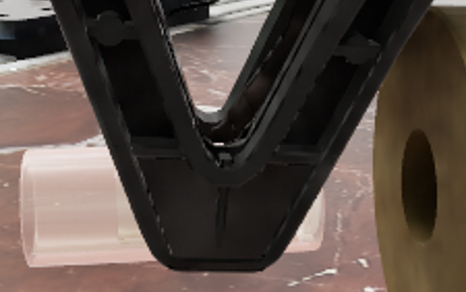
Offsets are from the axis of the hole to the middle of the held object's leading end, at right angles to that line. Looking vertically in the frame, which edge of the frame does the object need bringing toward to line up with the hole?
The top edge
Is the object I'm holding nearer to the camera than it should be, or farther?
It's farther than it should be.
